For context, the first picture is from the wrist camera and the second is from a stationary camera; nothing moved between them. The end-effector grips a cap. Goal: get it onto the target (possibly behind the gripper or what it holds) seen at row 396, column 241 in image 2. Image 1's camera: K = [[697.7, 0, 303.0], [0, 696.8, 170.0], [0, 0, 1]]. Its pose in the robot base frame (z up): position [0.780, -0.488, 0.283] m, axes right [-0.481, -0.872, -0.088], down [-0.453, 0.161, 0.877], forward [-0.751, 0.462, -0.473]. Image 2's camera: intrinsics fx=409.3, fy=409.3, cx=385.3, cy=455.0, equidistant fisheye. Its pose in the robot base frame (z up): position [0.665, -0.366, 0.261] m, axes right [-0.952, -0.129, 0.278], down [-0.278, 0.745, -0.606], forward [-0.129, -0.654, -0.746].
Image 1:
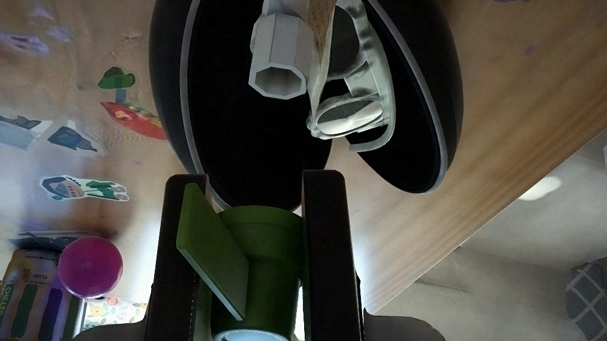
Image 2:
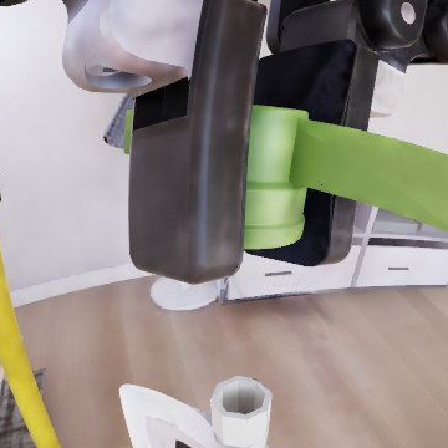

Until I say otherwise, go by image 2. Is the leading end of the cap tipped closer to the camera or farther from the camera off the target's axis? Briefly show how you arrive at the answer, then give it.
If it were straight, the cap would be seen about 68° from end-on
It's seen about 72° from end-on
Its tail end leans 72 - 68 = 4° farther from the camera, so its leading end points closer to the camera
Answer: Closer

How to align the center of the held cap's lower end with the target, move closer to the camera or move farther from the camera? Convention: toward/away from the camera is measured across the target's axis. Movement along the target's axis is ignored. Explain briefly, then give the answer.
Image 2: leading end at (244, 231), target at (241, 396)
Image 1: leading end at (261, 228), target at (278, 81)
Let g be the gap along the axis, d the offset away from image 2's camera, and s the offset to the right in image 2
s ≈ -1.7 mm
In image 2 it looks 25.9 mm out along the axis: 0.71 g + 0.7 d + 0.01 s = 25.9
In image 1 it looks 25.3 mm out along the axis: 0.82 g - 0.48 d + 0.32 s = 25.3
Solving: g = 33.4 mm, d = 3.2 mm
Answer: Closer

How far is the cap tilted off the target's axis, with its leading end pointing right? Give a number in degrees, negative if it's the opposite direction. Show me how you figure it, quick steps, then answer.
Leading end at (244, 231)
20 mm back along its center line: (262, 105)
If it were straight, that would be at (264, 106)
The difference has a component of 2.4 px left
At about 7.24 px/mm, that's 2.4 / 7.24 = 0.3 mm
Its tail end leans asin(0.3 / 20) = 1° that way, so its leading end points right
Answer: 1

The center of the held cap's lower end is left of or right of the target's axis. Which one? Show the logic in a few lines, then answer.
Leading end at (244, 231), target at (241, 396)
Gap along the axis ≈ 33.4 mm
Pushed straight on, it lands at (233, 386)
Its miss has a component of 8.3 px left
Scale that way ≈ 4.86 px/mm
Offset = 8.3 / 4.86 = 1.7 mm
Answer: Left
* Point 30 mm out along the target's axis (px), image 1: (260, 218)
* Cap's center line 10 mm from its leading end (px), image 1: (255, 282)
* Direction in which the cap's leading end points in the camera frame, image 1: [0.05, -0.85, 0.53]
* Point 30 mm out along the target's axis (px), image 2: (252, 258)
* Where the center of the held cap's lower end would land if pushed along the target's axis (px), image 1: (281, 71)
